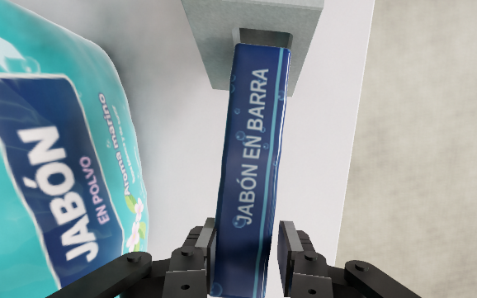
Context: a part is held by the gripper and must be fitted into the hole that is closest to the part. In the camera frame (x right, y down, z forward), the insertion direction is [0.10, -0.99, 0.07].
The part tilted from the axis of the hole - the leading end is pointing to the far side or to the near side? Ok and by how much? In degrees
3 degrees to the near side
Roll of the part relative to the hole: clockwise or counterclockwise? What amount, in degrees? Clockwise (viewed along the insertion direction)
1 degree clockwise
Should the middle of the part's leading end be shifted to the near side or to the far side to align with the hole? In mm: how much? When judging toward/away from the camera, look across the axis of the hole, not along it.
3 mm to the far side
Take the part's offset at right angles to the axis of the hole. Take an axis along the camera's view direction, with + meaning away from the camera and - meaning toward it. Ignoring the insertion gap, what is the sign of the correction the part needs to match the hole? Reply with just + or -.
+
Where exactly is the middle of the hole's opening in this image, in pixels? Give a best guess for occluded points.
[261, 63]
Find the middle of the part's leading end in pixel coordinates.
[261, 69]
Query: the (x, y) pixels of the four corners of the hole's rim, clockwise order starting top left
[231, 26], [294, 33], [281, 88], [238, 83]
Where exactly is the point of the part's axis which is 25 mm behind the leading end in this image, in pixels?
[256, 112]
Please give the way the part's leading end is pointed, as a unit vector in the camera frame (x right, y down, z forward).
[0.11, -0.99, 0.01]
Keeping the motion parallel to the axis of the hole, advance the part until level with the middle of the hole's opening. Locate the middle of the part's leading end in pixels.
[262, 60]
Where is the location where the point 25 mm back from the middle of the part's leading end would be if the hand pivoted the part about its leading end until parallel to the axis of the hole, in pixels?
[257, 111]
